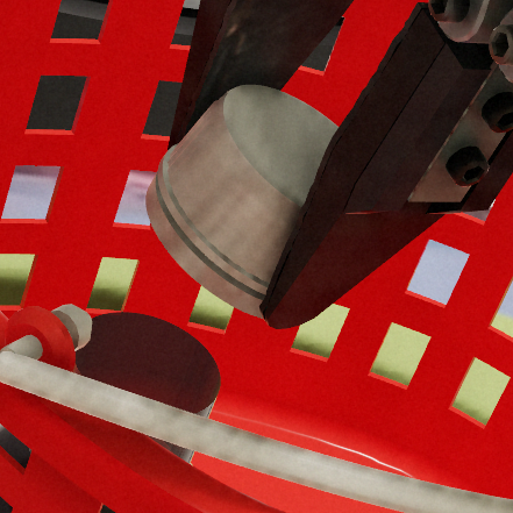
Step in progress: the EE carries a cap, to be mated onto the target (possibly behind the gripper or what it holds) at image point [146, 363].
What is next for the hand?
Swing the cap's back end 16° left and 7° to the near side, pivoting on its bottom. Shift the cap 5.0 mm left and 7.0 mm to the near side. Then guide it straight on.
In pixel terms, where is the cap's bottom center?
(229, 248)
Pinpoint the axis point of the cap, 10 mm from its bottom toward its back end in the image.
(269, 199)
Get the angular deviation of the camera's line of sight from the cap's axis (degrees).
62
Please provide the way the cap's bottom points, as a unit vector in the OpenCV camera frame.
[-0.58, 0.69, 0.43]
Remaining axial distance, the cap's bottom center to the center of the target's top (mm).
18.7 mm
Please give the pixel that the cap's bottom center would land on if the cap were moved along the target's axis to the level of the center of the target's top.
(190, 348)
